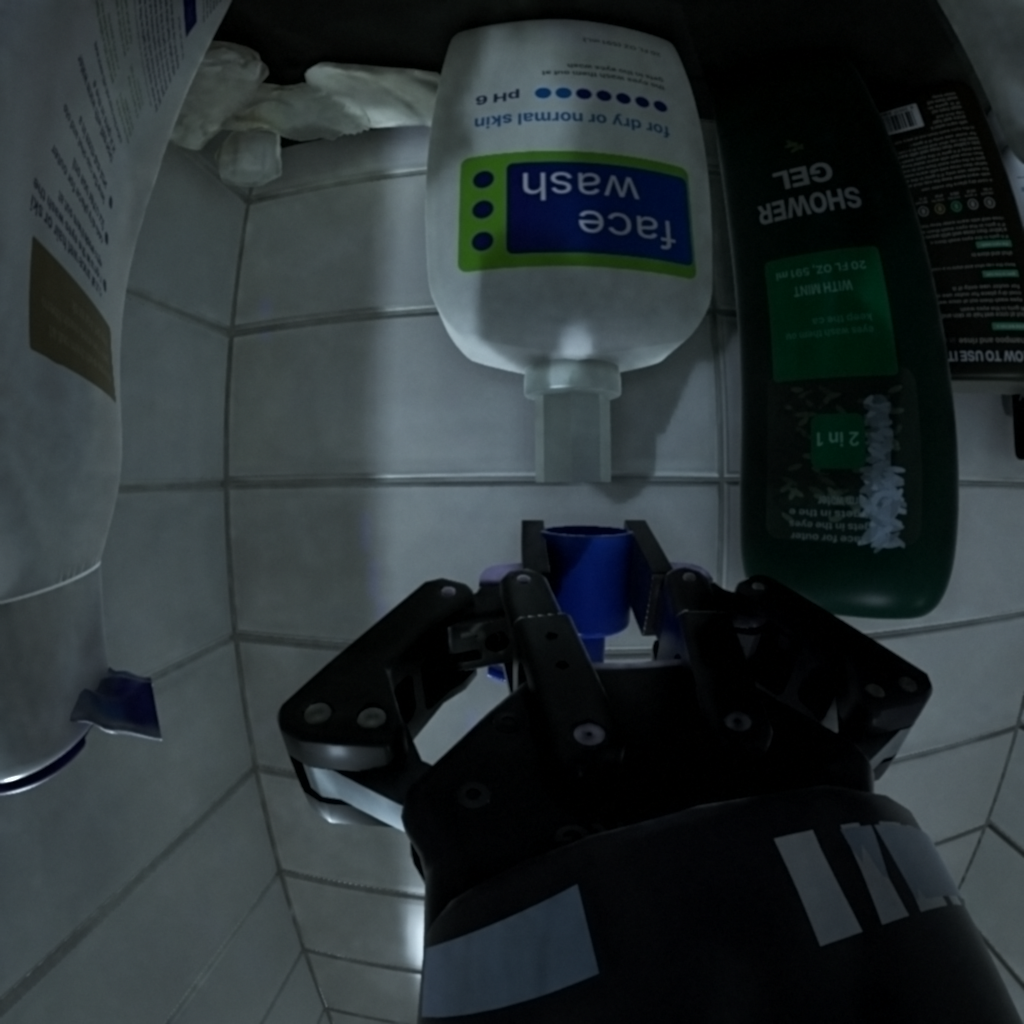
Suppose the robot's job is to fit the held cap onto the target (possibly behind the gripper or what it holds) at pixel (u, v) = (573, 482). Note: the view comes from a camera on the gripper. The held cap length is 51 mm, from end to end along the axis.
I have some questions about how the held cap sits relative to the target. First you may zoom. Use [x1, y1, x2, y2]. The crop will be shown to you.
[490, 360, 770, 640]
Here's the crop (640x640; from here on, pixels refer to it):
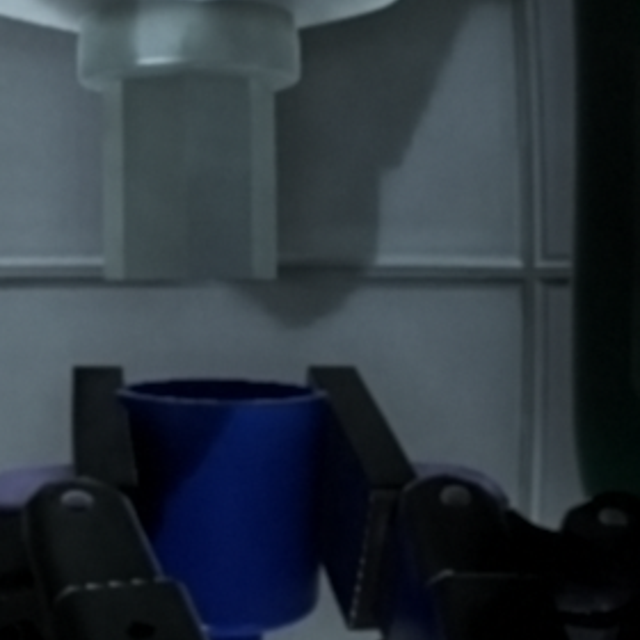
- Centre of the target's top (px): (190,279)
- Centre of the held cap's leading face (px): (220,389)
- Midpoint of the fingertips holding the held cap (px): (208,429)
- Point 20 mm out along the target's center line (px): (190,416)
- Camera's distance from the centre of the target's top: 17.8 cm
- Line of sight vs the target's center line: 90 degrees
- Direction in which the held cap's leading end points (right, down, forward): [0.00, -1.00, -0.08]
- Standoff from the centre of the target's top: 15.1 mm
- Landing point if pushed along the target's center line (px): (220,279)
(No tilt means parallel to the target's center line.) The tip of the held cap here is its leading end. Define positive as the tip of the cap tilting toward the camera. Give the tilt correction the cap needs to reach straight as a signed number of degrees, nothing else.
-2
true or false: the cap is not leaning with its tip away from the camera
true
